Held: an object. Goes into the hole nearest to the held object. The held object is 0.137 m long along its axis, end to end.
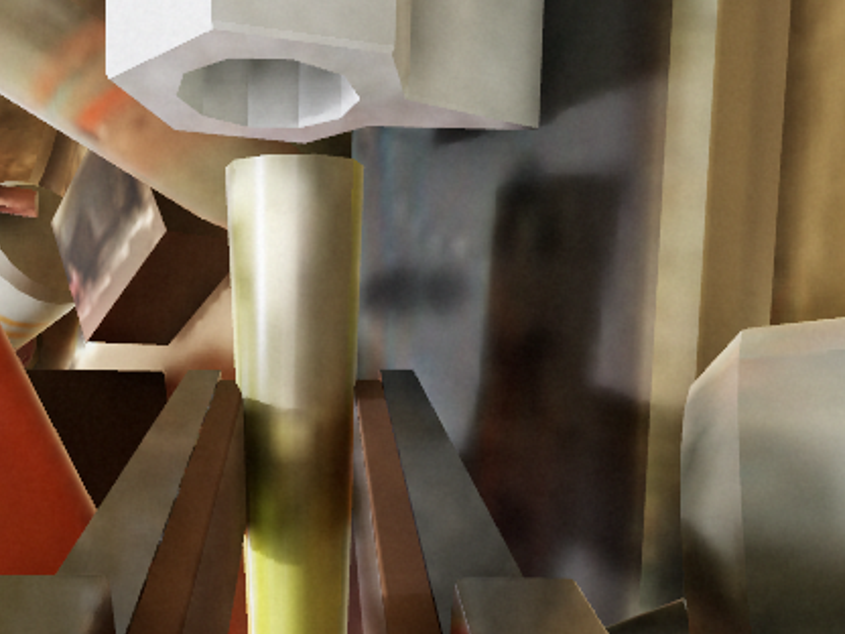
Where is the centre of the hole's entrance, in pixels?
(267, 97)
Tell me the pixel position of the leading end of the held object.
(294, 166)
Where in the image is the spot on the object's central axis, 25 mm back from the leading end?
(296, 403)
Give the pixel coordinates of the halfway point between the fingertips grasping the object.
(300, 438)
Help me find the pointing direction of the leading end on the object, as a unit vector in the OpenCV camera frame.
[-0.01, -0.99, -0.17]
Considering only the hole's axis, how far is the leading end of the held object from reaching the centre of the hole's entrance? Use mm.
7.8 mm
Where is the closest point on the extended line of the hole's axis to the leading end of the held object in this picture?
(266, 171)
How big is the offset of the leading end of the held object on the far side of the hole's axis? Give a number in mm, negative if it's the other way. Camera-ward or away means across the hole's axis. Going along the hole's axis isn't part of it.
-2.4
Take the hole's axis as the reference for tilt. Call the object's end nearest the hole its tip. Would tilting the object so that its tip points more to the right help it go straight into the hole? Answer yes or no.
yes
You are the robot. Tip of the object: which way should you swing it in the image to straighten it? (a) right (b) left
a
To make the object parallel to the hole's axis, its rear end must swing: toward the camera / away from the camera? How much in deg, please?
6.4° toward
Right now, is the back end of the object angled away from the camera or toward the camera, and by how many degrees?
Away from the camera, 6.4 degrees
